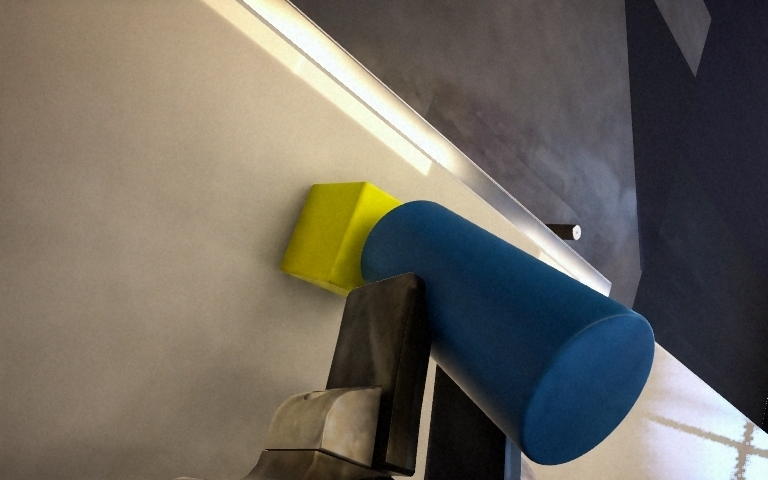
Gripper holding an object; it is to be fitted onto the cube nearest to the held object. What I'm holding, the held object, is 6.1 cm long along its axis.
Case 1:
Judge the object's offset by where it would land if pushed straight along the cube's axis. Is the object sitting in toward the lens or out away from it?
out
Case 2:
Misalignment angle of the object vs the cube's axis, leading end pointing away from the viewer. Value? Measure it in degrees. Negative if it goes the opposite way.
7.0
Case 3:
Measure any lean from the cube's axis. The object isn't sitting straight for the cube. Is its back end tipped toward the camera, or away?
Toward
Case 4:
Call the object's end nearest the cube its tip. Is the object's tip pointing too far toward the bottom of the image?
No
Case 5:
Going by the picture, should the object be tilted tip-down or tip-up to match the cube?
tip-down
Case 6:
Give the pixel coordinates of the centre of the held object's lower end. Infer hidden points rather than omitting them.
[411, 253]
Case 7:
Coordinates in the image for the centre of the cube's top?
[387, 250]
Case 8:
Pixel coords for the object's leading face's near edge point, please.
[362, 245]
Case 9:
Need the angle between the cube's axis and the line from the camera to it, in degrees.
39.0
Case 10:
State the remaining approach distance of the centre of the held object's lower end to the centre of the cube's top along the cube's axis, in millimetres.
5.7 mm
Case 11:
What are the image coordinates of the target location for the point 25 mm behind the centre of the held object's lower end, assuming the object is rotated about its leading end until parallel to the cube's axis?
[484, 262]
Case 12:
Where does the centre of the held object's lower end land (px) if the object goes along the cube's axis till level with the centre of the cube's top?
[397, 251]
